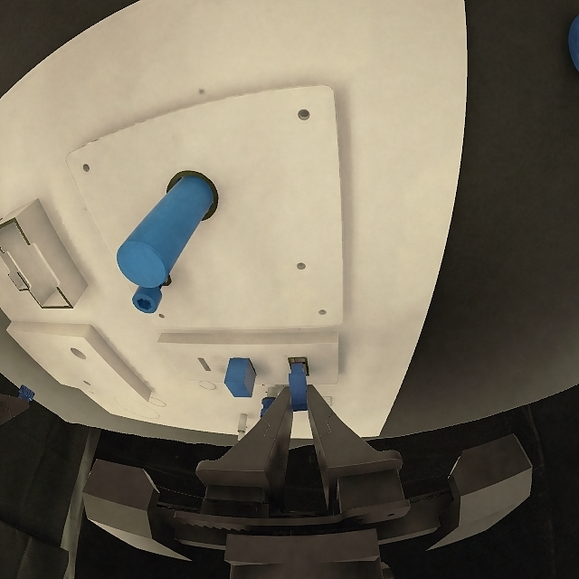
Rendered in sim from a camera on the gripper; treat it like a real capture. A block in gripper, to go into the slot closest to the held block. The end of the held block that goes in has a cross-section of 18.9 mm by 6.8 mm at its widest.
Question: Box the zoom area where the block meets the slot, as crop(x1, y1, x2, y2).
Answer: crop(260, 350, 360, 450)
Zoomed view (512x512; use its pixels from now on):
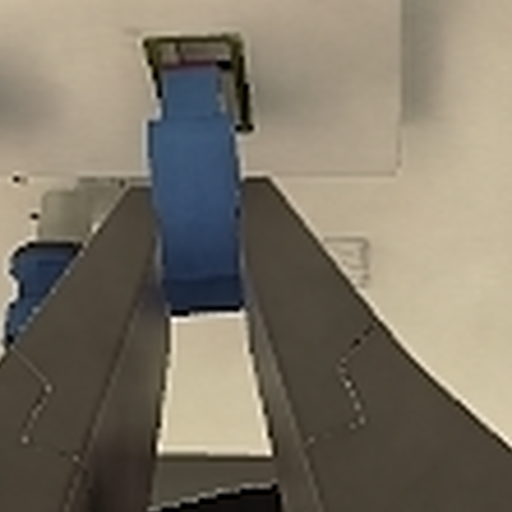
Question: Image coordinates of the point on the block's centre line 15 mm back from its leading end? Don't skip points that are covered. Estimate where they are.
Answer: [201, 209]
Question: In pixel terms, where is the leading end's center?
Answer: [197, 103]
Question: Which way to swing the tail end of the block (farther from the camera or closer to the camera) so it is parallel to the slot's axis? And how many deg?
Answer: 3 degrees farther
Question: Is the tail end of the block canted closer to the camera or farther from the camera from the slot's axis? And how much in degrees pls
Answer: 3 degrees closer
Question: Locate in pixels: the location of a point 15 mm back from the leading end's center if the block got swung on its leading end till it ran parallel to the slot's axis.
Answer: [190, 212]
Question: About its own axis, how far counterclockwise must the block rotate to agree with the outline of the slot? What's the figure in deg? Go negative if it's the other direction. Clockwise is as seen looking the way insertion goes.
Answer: 0
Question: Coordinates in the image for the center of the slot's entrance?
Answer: [201, 88]
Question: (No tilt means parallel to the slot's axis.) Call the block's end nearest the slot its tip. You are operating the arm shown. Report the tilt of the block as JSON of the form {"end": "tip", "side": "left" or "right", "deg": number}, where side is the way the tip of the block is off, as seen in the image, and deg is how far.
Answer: {"end": "tip", "side": "left", "deg": 5}
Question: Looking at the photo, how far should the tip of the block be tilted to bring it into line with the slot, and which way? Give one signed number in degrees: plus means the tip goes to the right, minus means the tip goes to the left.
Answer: 5°
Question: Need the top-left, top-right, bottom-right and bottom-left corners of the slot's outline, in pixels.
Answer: [156, 43], [228, 42], [242, 128], [176, 129]
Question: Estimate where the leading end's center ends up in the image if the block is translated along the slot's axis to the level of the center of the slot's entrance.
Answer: [198, 87]
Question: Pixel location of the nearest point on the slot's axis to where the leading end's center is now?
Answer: [200, 104]
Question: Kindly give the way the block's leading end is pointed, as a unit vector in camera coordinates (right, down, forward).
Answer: [-0.02, -0.65, 0.76]
